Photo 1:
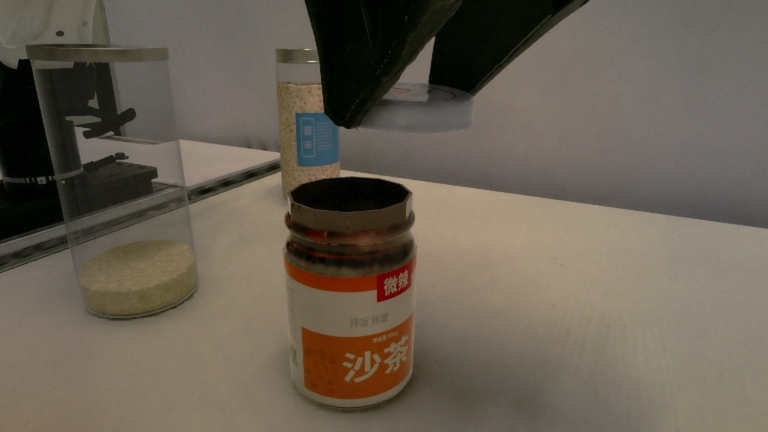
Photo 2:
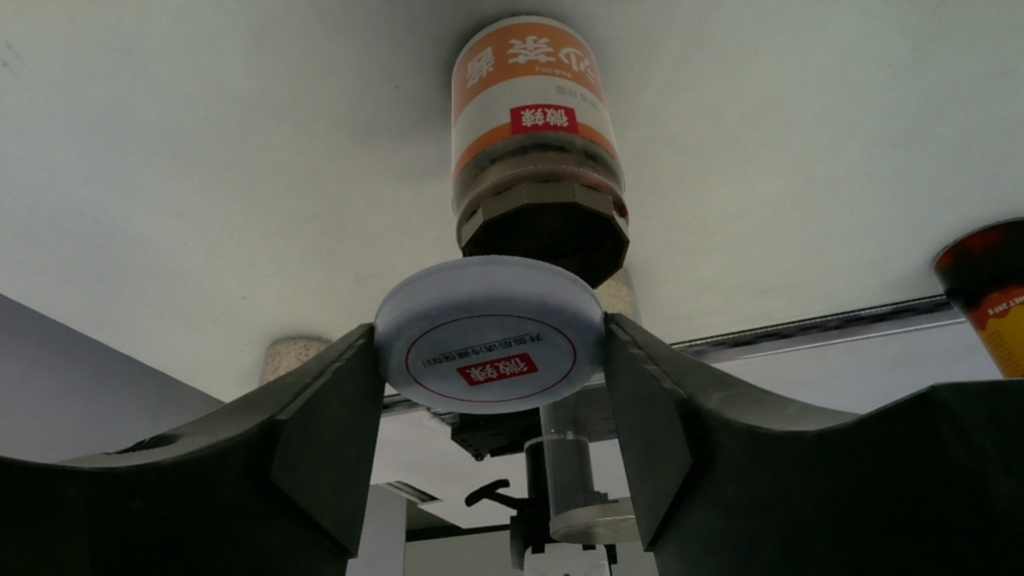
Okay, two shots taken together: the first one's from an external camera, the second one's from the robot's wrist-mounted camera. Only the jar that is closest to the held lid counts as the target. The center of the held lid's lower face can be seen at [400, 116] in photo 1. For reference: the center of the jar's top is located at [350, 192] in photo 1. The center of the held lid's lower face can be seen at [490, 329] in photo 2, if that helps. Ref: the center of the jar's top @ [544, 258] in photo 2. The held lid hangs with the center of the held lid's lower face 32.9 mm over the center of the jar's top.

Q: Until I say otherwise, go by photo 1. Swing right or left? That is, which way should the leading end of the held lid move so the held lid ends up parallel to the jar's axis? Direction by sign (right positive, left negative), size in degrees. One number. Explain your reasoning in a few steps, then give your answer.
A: Leading end at [400, 116]
10 mm back along its center line: [402, 93]
If it were straight, that would be at [401, 93]
The difference has a component of 1.3 px right
At about 2.34 px/mm, that's 1.3 / 2.34 = 0.6 mm
Its tail end leans asin(0.6 / 10) = 3° that way, so its leading end points left
Final answer: +3
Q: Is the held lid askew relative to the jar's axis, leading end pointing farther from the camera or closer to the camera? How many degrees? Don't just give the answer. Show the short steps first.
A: If it were straight, the held lid would be seen about 82° from end-on
It's seen about 79° from end-on
Its tail end leans 82 - 79 = 3° closer to the camera, so its leading end points farther from the camera
Final answer: 3° farther
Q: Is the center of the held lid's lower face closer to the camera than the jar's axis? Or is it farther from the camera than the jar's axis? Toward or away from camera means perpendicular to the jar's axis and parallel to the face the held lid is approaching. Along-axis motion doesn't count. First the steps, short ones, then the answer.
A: Photo 1: leading end at [400, 116], jar at [350, 192]
Photo 2: leading end at [490, 329], jar at [544, 258]
Let g be the gap along the axis, d the offset away from photo 1's camera, and s the offset to the right in photo 1
s ≈ 22.1 mm
In photo 1 it looks 32.5 mm out along the axis: 0.96 g + 0.29 d - 0.02 s = 32.5
In photo 2 it looks -17.2 mm across the axis (right is positive): -0.8 d - 0.61 s = -17.2
Solving: g = 32.9 mm, d = 4.6 mm
Final answer: farther
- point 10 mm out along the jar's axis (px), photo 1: [349, 170]
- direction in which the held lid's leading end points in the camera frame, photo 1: [-0.07, 0.92, 0.38]
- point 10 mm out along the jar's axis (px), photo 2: [547, 283]
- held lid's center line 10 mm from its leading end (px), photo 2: [491, 360]
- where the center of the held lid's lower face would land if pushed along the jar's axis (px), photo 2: [486, 237]
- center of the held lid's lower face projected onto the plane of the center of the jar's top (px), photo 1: [398, 189]
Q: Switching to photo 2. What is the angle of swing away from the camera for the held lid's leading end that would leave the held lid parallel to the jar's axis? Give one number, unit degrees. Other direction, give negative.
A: -4
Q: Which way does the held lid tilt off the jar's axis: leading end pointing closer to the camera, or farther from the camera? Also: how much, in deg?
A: 4° farther
